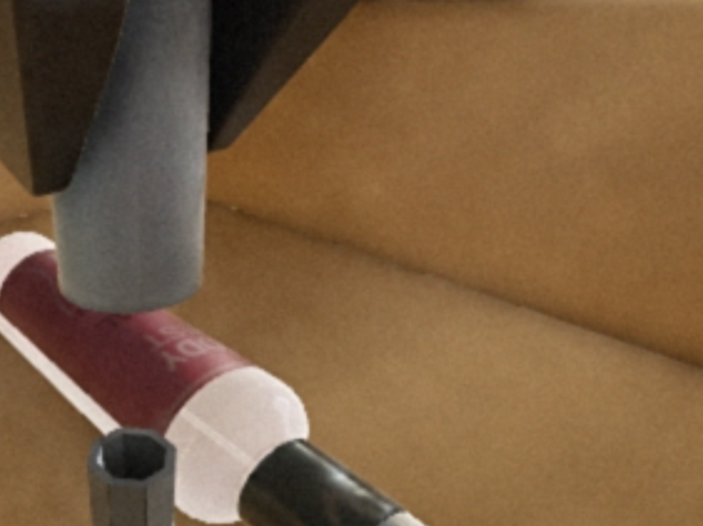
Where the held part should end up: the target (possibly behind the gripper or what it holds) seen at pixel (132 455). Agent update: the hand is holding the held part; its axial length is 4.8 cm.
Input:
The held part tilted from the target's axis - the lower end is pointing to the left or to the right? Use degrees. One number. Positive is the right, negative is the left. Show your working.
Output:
Lower end at (129, 280)
20 mm back along its center line: (123, 99)
If it were straight, that would be at (125, 99)
The difference has a component of 1.8 px to the left
At about 9.92 px/mm, that's 1.8 / 9.92 = 0.2 mm
Its rear end leans asin(0.2 / 20) = 1° that way, so its lower end points to the right
Answer: 1
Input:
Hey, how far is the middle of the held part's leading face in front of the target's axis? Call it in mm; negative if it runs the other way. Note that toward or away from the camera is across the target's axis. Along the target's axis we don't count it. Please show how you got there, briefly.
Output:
Lower end at (129, 280), target at (132, 455)
Gap along the axis ≈ 25.4 mm
Pushed straight on, it lands at (133, 440)
Its miss has a component of 15.6 px away from the viewer
Scale that way ≈ 4.7 px/mm
Offset = 15.6 / 4.7 = 3.3 mm
Answer: -3.3
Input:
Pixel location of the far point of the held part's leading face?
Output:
(128, 253)
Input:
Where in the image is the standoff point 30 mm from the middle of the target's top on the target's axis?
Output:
(127, 255)
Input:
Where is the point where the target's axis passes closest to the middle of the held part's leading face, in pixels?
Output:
(128, 292)
